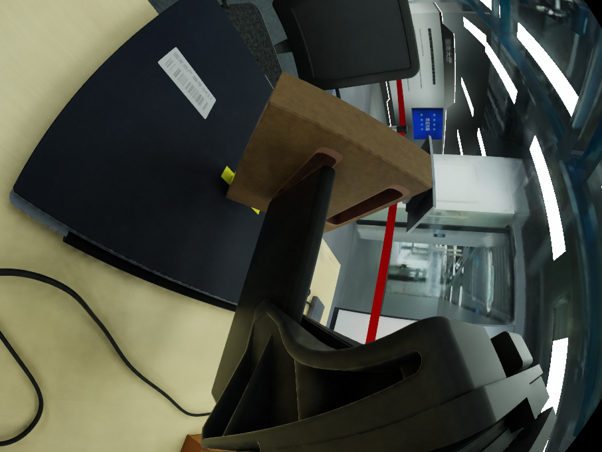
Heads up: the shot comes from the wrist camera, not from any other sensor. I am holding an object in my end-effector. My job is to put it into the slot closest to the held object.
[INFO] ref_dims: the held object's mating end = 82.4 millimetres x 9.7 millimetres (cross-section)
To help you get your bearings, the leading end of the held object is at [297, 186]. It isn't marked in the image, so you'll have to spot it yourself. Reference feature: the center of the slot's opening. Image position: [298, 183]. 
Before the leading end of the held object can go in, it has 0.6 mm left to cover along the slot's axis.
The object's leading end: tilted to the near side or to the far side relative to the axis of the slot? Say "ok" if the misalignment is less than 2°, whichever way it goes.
ok
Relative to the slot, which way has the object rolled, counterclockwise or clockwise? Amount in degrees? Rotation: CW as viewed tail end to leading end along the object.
Clockwise, 5.4°
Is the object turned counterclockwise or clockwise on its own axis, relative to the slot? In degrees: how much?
Clockwise, 5.4°
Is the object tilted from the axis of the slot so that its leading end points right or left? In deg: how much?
Right, 1.0°
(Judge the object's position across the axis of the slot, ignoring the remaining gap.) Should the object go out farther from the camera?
No
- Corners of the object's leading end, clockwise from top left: [270, 199], [325, 161], [337, 168], [279, 203]
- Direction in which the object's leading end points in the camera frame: [0.27, -0.90, 0.35]
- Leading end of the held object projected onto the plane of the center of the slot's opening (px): [298, 185]
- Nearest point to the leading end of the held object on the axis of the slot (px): [297, 184]
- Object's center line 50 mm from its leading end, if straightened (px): [279, 256]
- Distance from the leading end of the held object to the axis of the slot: 3 mm
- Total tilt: 1.1°
